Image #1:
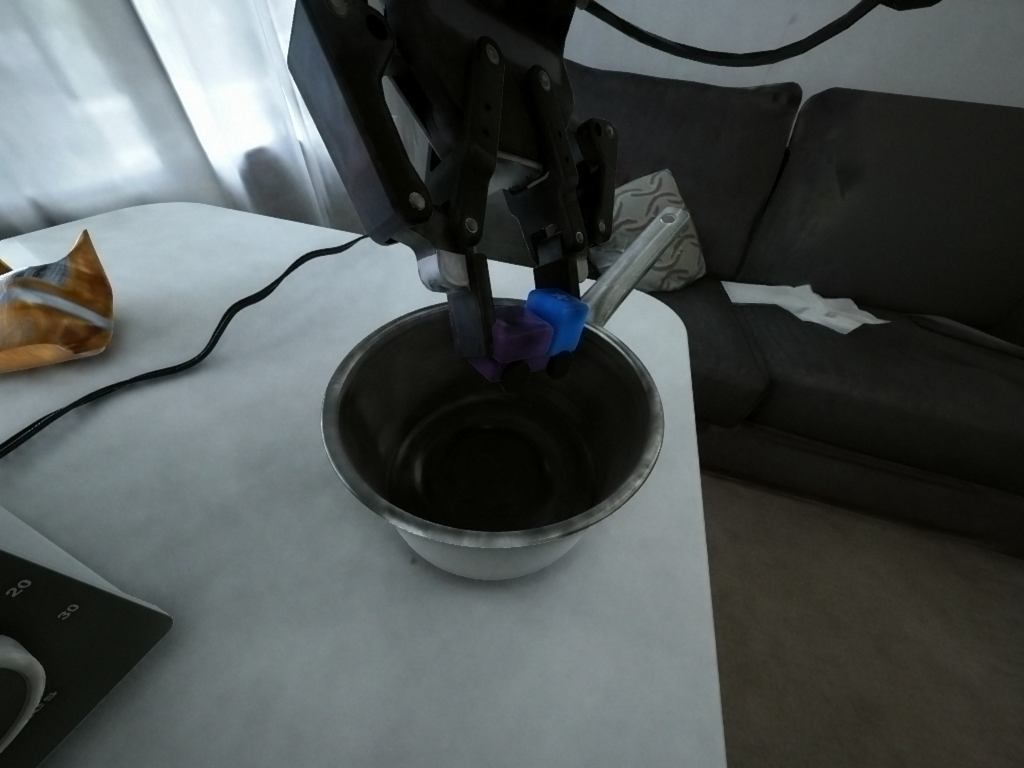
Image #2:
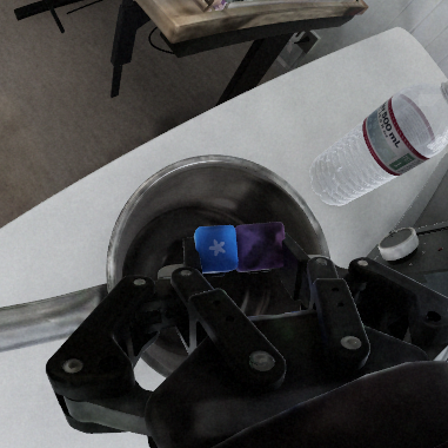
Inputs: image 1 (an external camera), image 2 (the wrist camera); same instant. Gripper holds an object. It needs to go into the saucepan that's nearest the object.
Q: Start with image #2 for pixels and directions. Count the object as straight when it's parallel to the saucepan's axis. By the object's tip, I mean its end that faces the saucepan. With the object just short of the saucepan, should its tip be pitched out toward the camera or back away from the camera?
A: Out toward the camera

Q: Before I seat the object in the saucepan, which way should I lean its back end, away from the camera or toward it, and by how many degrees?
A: Away from the camera, by 14 degrees.

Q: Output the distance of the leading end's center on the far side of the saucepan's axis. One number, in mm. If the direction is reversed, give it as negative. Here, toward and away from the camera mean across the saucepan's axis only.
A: -3

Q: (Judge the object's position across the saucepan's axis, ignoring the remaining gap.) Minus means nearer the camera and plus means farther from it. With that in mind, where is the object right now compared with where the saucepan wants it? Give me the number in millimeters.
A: -3 mm

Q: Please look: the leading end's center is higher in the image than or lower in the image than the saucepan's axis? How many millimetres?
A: 10 mm higher

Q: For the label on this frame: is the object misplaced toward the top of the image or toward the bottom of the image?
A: Top

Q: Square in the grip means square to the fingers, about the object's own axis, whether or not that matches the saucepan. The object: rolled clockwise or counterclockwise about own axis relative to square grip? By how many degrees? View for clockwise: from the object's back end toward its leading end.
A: 1 deg counterclockwise

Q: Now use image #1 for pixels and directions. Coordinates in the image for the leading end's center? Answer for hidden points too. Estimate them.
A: (519, 371)

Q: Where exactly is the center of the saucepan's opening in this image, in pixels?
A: (497, 379)

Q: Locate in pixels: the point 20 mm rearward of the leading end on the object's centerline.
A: (530, 332)

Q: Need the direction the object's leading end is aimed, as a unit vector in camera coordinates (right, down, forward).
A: [-0.22, 0.81, 0.54]

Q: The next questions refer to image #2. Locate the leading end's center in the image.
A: (232, 253)

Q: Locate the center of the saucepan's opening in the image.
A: (236, 269)

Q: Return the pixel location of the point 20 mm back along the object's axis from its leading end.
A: (238, 248)

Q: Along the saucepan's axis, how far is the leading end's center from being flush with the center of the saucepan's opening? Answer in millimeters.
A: 8 mm

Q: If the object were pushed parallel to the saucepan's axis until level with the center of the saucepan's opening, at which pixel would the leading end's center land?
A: (226, 255)

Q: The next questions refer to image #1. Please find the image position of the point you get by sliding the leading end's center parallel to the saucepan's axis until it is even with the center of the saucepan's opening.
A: (518, 385)
